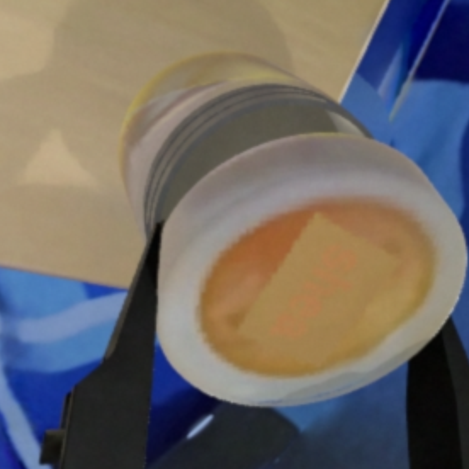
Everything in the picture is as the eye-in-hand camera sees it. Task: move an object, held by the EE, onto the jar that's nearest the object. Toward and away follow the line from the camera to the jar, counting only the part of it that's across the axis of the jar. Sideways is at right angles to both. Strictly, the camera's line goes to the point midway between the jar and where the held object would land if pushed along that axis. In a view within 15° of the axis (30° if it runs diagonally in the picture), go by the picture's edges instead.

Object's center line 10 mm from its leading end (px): (315, 288)

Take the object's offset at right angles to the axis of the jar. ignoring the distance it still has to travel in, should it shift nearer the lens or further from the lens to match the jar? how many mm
nearer the lens, 6.5 mm

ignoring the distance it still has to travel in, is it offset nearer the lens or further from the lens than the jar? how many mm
further from the lens, 6.5 mm
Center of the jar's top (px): (282, 220)
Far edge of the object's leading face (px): (366, 330)
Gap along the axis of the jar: 9.5 mm
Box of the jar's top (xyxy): [153, 98, 389, 326]

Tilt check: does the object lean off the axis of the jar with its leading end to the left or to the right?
Right

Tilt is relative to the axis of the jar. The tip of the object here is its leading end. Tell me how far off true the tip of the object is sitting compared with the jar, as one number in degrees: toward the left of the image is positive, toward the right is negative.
-14°
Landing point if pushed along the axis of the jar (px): (290, 240)
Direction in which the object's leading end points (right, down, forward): [-0.27, -0.54, 0.80]
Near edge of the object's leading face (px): (222, 162)
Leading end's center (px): (305, 259)
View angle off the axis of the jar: 34°

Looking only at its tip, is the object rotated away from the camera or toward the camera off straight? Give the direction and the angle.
Toward the camera, 3°

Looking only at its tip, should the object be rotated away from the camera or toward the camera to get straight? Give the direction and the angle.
Away from the camera, 3°
